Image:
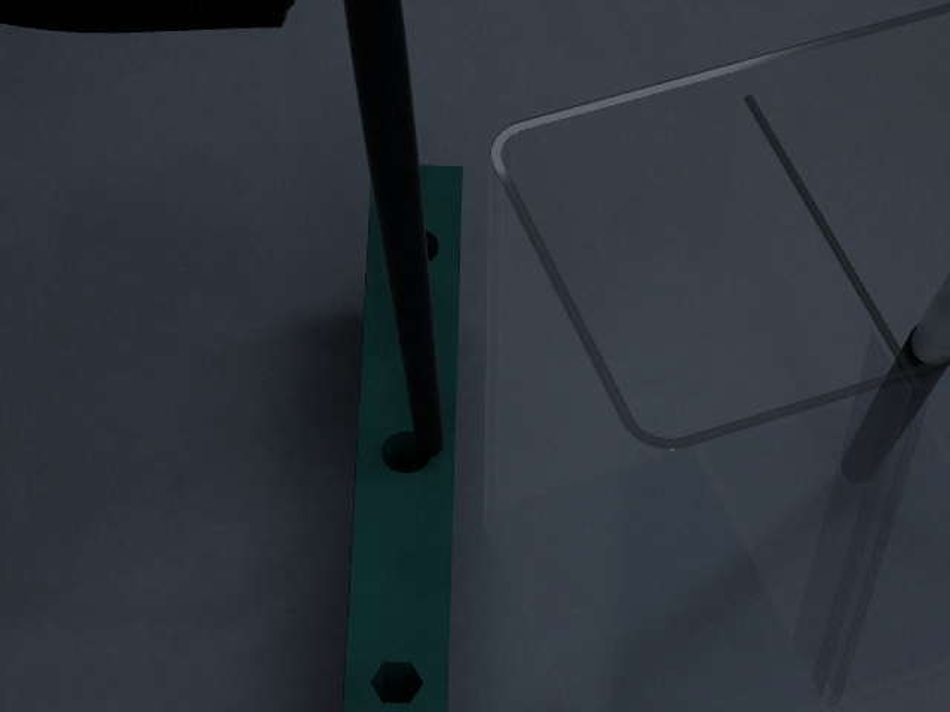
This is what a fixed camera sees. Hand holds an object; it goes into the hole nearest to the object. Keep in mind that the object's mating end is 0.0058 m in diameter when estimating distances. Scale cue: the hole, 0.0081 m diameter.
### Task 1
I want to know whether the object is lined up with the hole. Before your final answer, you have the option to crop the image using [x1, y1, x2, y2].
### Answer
[370, 370, 550, 550]
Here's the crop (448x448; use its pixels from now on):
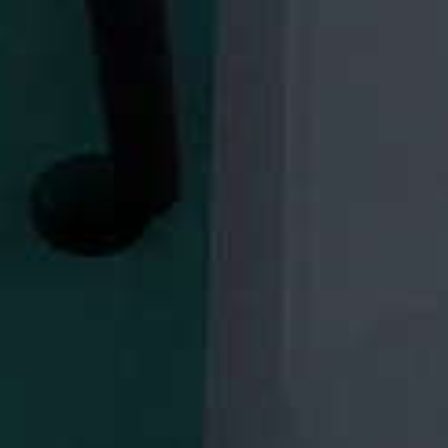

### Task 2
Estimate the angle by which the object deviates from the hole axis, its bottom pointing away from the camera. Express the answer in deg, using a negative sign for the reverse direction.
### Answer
-3

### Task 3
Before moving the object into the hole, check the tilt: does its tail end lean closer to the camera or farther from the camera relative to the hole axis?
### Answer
Farther

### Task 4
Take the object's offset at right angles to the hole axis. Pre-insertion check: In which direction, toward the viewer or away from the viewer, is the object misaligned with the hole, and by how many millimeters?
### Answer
Toward the viewer, 2 mm

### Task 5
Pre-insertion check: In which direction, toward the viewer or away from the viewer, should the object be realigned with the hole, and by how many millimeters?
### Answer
Away from the viewer, 2 mm

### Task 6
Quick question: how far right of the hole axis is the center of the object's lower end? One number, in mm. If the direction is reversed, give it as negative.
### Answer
4

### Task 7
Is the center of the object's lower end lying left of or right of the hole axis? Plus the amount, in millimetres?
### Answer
4 mm right

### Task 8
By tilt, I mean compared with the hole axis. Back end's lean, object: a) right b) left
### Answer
b

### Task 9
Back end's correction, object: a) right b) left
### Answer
a

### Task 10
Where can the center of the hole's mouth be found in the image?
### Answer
(90, 204)

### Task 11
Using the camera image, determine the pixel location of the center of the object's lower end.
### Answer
(152, 203)

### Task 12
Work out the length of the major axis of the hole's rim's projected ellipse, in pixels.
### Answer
126

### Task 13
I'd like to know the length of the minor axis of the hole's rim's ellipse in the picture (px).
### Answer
103

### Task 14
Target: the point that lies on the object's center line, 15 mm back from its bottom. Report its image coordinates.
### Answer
(133, 57)

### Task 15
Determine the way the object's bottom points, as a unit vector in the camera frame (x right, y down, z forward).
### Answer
[0.07, 0.63, 0.77]

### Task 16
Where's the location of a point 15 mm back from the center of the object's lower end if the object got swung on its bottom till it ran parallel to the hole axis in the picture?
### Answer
(155, 67)

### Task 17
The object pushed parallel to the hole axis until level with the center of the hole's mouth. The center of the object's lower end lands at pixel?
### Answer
(151, 230)
